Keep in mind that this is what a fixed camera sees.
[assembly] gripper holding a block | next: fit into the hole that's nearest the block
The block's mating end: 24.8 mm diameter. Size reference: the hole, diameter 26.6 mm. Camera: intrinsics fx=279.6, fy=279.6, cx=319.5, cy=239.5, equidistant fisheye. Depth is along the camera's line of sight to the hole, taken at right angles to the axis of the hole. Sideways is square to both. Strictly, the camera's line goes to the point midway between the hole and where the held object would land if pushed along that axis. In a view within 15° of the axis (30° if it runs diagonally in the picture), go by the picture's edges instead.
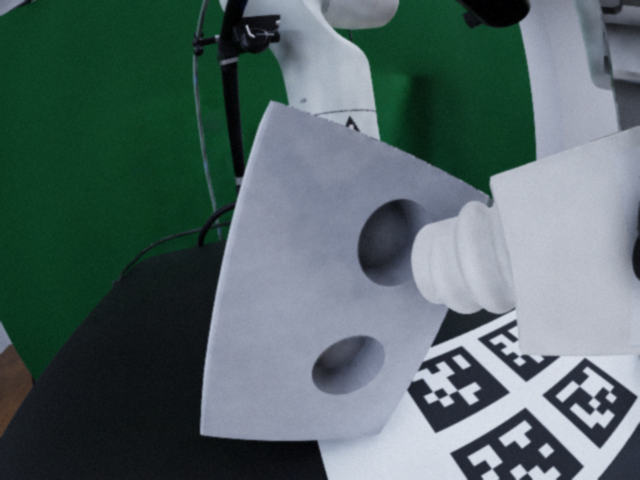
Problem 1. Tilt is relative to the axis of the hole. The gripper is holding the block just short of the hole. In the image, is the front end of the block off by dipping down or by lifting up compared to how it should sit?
down
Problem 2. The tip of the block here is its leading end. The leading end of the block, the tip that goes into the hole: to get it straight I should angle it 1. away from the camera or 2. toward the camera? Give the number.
1
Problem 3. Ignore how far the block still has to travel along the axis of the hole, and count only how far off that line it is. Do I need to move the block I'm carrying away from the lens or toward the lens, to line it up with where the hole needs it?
I need to move it toward the lens.
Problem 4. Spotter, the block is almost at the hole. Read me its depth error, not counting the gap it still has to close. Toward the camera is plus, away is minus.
-1.7 mm
